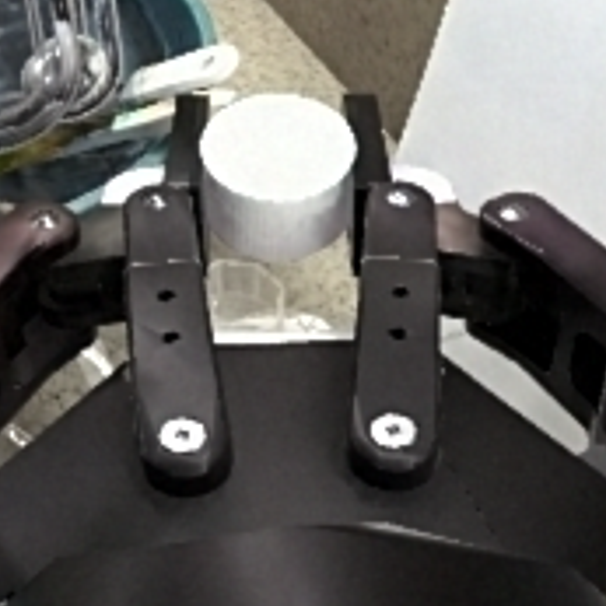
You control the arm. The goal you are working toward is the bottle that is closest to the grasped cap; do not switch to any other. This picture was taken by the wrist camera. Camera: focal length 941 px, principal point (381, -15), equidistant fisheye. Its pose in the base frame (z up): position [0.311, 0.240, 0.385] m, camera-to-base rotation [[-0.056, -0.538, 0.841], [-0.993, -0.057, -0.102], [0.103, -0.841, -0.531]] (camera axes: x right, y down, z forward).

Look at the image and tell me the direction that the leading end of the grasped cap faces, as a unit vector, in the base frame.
[0.03, -0.03, -1.00]
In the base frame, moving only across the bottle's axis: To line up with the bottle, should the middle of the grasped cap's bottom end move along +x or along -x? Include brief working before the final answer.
Move right ≈ -9.2 mm, along [0.03, -1.00, 0.00]
Move to the far side ≈ 2.3 mm, along [1.00, 0.03, 0.00]
x: -9.2 × 0.03 + 2.3 × 1.0 = 2.0 mm
Answer: +x
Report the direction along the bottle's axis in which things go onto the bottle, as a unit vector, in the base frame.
[0.00, 0.00, -1.00]
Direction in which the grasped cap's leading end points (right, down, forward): [-0.07, 0.83, 0.56]
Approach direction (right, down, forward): [-0.10, 0.84, 0.53]
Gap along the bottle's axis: 34.6 mm
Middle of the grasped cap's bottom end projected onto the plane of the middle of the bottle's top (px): (273, 307)
